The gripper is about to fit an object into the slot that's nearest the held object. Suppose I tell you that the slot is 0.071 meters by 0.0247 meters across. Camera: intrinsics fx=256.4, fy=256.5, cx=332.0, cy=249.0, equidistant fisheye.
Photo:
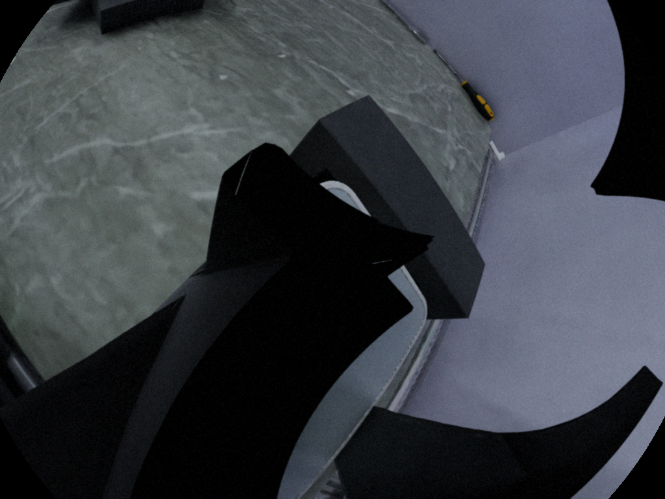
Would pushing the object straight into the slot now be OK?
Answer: Not yet. Swing the object's back end 7 deg closer to the camera, pivoting on its leading end. Roll it 10 deg counterclockwise, as seen from its back end. Shift the object 8.0 mm left and 18.6 mm farther from the camera. Then push it straight in.
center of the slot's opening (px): [360, 237]
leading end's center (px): [373, 251]
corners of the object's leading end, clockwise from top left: [307, 193], [346, 179], [429, 304], [388, 296]
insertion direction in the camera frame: [0.56, -0.65, 0.51]
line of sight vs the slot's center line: 53 deg
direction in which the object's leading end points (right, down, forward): [0.58, -0.71, 0.40]

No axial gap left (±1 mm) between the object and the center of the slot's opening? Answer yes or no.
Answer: no
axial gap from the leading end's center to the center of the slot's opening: 15.4 mm
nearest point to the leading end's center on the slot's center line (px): [342, 259]
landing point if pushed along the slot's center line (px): [391, 226]
